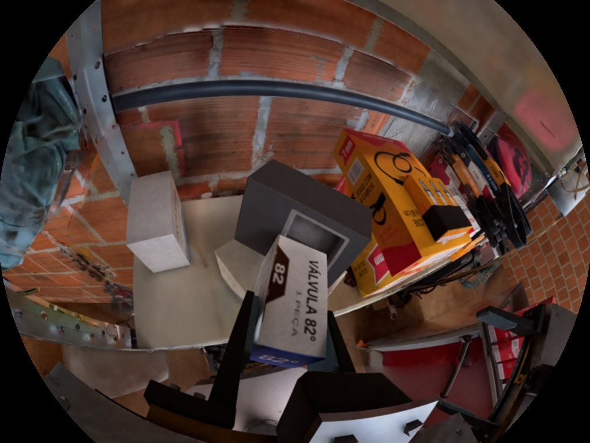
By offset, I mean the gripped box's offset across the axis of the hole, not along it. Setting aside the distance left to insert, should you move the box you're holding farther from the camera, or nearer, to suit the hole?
Nearer
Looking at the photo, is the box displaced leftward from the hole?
Yes
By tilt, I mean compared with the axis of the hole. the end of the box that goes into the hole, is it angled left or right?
left
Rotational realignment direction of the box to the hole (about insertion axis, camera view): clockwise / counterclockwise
counterclockwise
